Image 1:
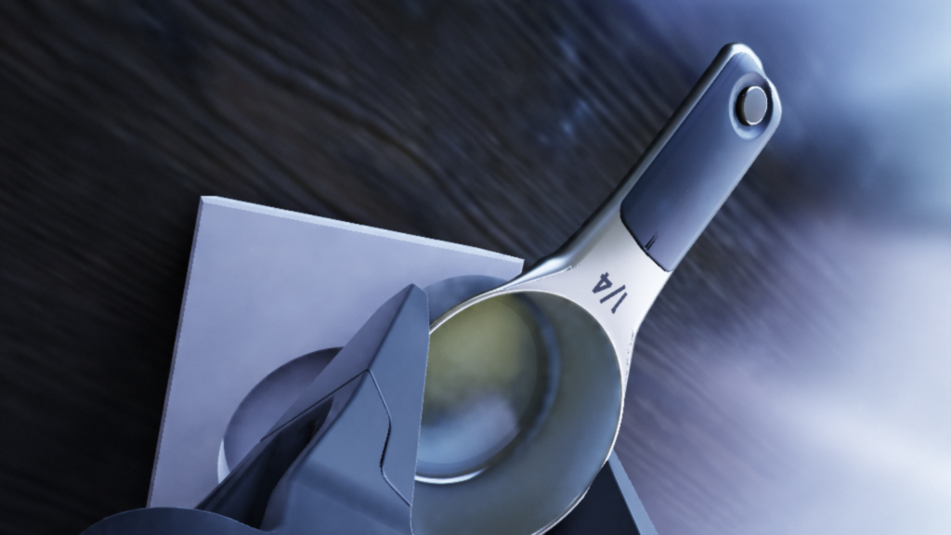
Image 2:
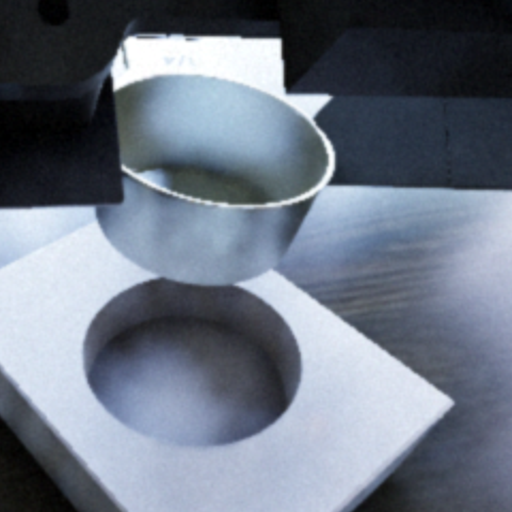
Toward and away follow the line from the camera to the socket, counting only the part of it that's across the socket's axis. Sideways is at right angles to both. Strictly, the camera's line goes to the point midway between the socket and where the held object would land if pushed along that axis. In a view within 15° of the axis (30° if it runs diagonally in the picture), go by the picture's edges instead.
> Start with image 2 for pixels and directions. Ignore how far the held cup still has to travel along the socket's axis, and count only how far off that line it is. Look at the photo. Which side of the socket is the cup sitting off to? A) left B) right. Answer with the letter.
A
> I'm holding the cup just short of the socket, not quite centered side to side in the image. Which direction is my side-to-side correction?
Rightward.
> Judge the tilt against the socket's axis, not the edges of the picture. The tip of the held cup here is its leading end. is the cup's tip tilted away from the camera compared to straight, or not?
no
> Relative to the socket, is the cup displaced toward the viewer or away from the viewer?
Away from the viewer
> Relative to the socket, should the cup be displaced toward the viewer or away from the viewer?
Toward the viewer
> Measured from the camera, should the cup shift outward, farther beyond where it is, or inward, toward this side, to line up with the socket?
Inward
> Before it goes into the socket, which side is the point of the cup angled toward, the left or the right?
It's angled toward the left.
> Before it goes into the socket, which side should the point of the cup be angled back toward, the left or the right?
It should be angled back toward the right.
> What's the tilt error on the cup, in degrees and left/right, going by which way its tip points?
6° left
